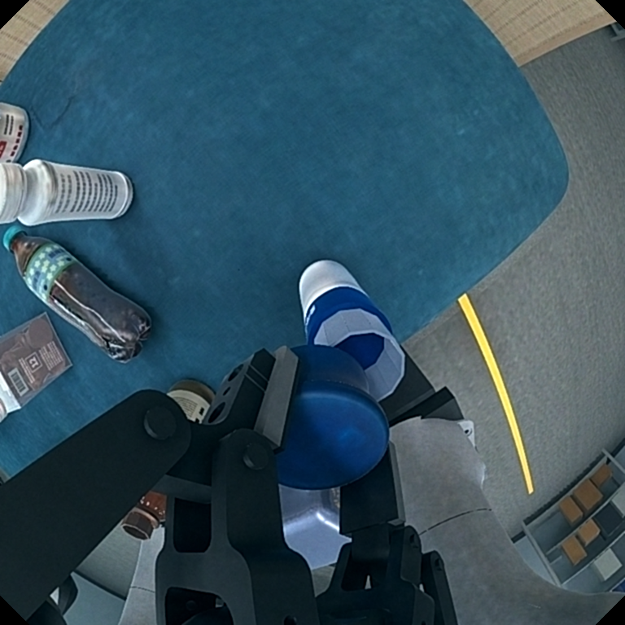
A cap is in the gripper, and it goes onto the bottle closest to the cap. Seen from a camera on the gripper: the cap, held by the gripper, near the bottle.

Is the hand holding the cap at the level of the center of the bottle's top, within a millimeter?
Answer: No
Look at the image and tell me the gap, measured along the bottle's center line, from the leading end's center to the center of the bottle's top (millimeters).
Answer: 9 mm
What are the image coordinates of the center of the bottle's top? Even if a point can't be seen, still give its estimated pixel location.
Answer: [362, 371]
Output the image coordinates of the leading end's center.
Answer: [312, 394]
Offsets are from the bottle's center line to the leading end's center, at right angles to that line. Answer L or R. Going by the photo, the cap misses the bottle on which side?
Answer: L
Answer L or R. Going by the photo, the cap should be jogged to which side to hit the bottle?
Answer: R
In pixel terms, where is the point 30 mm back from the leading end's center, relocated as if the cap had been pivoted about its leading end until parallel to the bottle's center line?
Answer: [317, 444]
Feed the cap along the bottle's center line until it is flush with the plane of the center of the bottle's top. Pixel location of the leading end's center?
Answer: [311, 383]
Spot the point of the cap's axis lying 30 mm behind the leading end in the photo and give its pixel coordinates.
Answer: [317, 445]
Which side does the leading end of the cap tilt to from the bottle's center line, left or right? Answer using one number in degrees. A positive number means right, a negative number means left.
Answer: 0
